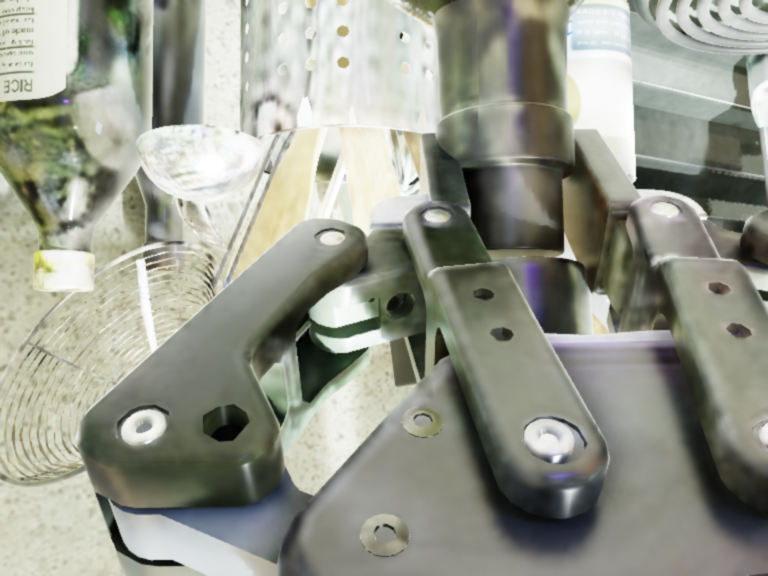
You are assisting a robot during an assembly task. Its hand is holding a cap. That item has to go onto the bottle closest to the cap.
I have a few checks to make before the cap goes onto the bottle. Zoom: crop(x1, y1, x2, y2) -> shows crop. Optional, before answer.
crop(360, 120, 610, 370)
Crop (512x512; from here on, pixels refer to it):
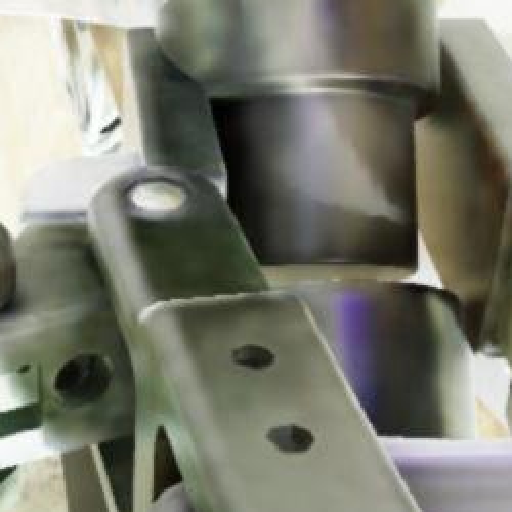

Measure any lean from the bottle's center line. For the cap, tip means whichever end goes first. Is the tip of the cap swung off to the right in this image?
No.

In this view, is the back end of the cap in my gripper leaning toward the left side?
No

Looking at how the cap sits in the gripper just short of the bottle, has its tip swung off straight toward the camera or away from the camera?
Its tip has swung 7° away from the camera.

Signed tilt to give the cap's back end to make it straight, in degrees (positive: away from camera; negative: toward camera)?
+7°
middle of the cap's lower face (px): (320, 310)
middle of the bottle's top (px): (300, 278)
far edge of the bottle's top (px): (301, 291)
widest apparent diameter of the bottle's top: 232 px
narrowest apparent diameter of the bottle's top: 28 px
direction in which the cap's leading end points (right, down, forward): [-0.02, -0.98, 0.20]
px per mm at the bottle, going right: 9.5
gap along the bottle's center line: 3.5 mm
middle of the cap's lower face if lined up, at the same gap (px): (301, 311)
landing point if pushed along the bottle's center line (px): (319, 278)
